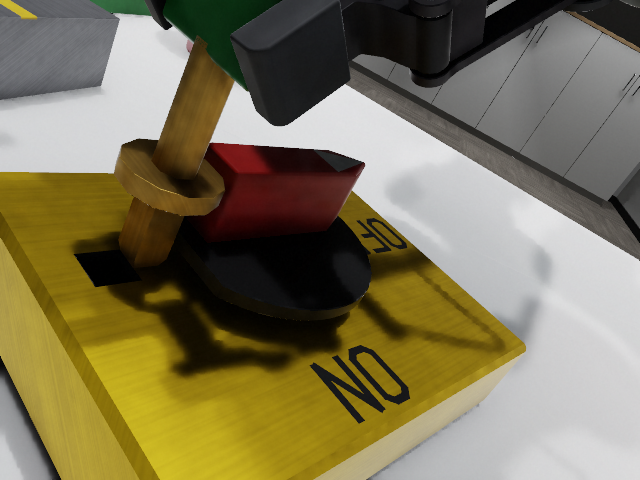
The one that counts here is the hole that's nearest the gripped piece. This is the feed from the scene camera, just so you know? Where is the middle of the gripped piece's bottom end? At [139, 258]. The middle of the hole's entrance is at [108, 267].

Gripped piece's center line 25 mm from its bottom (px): [171, 174]
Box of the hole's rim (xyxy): [76, 251, 138, 285]
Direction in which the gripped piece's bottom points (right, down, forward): [-0.44, 0.78, 0.44]
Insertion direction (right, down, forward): [-0.43, 0.78, 0.45]
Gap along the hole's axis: 1.0 mm
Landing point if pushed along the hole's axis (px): [138, 261]
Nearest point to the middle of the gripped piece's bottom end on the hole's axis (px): [109, 264]
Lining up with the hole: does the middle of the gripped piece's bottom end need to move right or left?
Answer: Left
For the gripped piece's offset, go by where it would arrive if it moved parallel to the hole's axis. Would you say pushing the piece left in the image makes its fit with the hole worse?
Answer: No
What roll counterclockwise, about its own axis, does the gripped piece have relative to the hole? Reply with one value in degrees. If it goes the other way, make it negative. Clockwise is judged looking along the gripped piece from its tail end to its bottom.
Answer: -1
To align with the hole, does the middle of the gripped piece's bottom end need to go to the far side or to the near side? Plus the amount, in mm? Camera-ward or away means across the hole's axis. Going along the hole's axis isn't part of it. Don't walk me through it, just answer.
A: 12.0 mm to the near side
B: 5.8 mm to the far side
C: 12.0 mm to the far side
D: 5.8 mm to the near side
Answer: D
